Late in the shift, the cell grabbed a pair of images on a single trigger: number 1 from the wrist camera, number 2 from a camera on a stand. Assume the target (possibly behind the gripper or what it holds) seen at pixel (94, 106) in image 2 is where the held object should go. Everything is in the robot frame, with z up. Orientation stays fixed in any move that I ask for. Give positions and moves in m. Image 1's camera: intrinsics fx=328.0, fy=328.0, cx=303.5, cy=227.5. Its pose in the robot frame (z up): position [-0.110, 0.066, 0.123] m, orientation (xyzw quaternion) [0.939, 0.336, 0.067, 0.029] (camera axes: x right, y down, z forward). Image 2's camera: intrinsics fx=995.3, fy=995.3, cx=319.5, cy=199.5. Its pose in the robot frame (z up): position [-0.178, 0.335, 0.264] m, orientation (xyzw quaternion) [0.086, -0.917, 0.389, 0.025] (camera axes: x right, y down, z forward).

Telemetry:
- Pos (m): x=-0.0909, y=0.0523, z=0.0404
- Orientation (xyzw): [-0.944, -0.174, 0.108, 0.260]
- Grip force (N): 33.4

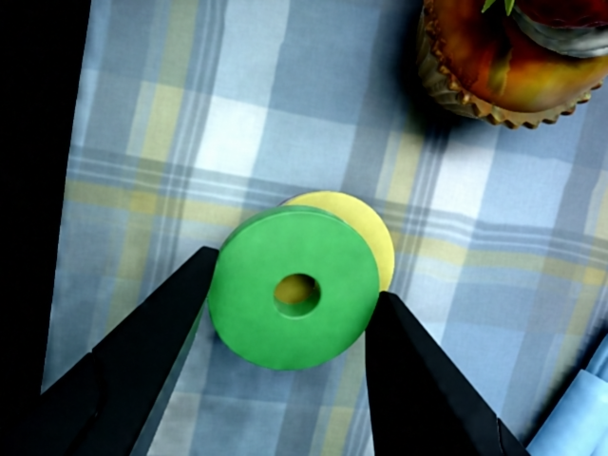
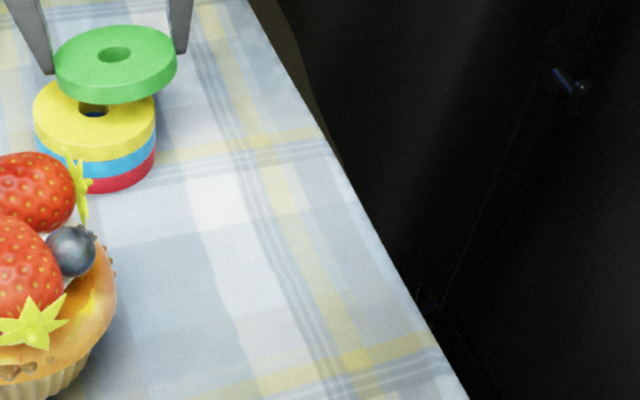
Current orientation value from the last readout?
[-0.944, -0.174, 0.108, 0.260]

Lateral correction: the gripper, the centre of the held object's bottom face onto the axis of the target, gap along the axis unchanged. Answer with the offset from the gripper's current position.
x=0.0063, y=0.0093, z=0.0000

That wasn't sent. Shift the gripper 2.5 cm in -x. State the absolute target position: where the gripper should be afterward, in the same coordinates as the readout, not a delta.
x=-0.1159, y=0.0523, z=0.0404
